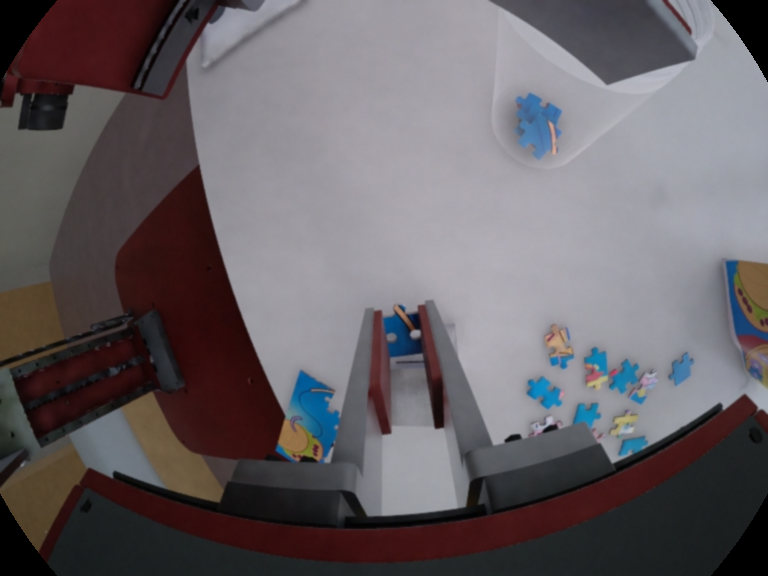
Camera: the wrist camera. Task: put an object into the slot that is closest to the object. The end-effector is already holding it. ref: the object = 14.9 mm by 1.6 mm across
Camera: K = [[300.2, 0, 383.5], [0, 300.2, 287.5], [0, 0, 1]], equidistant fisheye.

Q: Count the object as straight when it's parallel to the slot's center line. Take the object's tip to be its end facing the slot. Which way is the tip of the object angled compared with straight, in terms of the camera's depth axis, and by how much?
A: Away from the camera, 20°
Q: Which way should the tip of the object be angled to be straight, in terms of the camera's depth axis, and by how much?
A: Toward the camera, 20°
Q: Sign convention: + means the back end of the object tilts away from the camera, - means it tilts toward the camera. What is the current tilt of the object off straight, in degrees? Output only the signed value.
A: -20
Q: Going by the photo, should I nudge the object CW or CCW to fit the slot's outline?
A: Nudge it 15° CW.
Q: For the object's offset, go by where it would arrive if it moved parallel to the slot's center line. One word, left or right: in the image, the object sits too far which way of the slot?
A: left
